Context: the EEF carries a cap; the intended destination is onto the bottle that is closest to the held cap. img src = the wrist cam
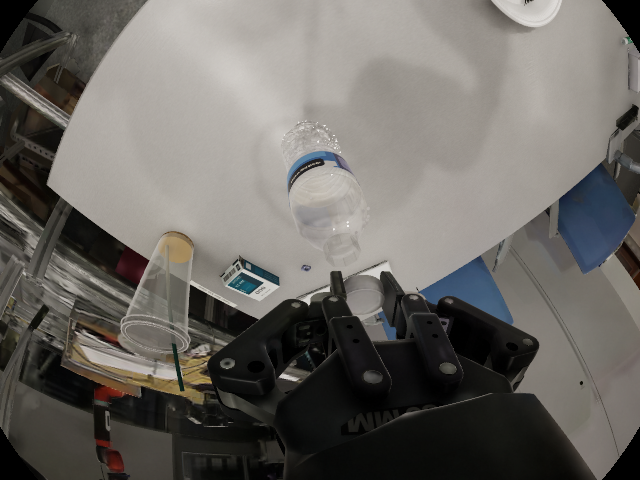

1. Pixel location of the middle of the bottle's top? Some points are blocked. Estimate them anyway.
(343, 255)
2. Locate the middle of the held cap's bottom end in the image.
(360, 288)
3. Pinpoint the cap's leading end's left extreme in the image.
(339, 292)
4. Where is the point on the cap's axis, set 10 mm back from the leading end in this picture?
(362, 300)
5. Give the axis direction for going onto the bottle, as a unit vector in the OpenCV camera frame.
[-0.17, -0.69, 0.71]
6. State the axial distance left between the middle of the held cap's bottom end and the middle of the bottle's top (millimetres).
19.3
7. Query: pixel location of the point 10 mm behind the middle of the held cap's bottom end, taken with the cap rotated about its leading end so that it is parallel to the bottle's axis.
(364, 301)
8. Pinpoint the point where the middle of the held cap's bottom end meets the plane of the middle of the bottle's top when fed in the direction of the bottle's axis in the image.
(353, 266)
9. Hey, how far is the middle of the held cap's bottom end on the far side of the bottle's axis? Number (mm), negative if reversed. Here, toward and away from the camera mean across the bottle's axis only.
14.7
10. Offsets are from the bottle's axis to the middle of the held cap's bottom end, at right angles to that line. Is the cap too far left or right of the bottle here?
right
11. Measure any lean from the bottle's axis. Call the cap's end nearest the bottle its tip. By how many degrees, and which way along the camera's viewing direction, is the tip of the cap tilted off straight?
6° away from the camera
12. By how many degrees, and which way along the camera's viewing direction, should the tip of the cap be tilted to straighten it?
6° toward the camera
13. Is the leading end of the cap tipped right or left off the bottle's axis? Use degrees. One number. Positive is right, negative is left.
8
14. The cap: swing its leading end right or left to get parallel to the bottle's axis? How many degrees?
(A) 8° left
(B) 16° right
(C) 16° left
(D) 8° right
A
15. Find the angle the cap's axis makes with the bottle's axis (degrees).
10
